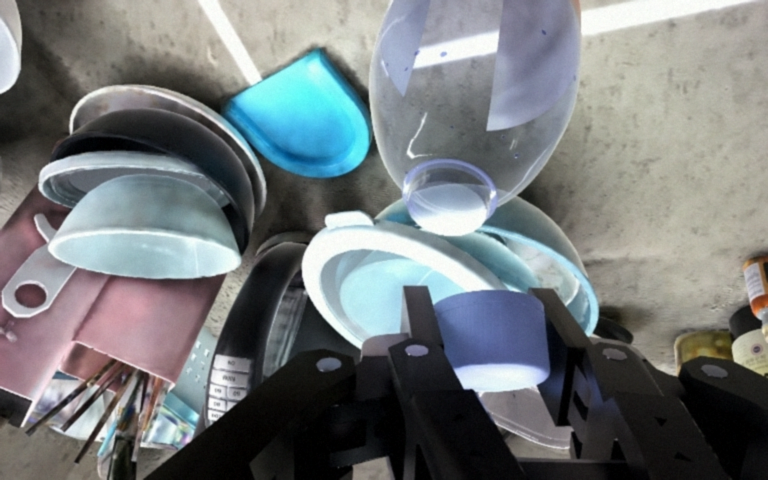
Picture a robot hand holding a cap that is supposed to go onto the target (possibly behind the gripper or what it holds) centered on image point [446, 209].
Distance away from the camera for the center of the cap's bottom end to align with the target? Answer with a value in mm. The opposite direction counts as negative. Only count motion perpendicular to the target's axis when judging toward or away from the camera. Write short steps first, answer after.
Leading end at [485, 310], target at [446, 209]
Gap along the axis ≈ 36.3 mm
Pushed straight on, it lands at [497, 211]
Its miss has a component of 5.7 px toward the camera
Scale that way ≈ 2.19 px/mm
Offset = 5.7 / 2.19 = 2.6 mm
Final answer: 2.6
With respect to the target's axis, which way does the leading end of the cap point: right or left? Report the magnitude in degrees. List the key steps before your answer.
Leading end at [485, 310]
10 mm back along its center line: [488, 347]
If it were straight, that would be at [482, 343]
The difference has a component of 7.6 px right
At about 3.94 px/mm, that's 7.6 / 3.94 = 1.9 mm
Its rear end leans asin(1.9 / 10) = 11° that way, so its leading end points left
Final answer: 11 degrees left
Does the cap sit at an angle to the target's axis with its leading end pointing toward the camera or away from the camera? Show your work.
Leading end at [485, 310]
10 mm back along its center line: [488, 347]
If it were straight, that would be at [482, 343]
The difference has a component of 4.1 px away from the camera
At about 1.96 px/mm, that's 4.1 / 1.96 = 2.1 mm
Its rear end leans asin(2.1 / 10) = 12° that way, so its leading end points toward the camera
Final answer: Toward
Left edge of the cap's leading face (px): [428, 311]
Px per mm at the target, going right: 3.2
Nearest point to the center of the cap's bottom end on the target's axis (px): [427, 306]
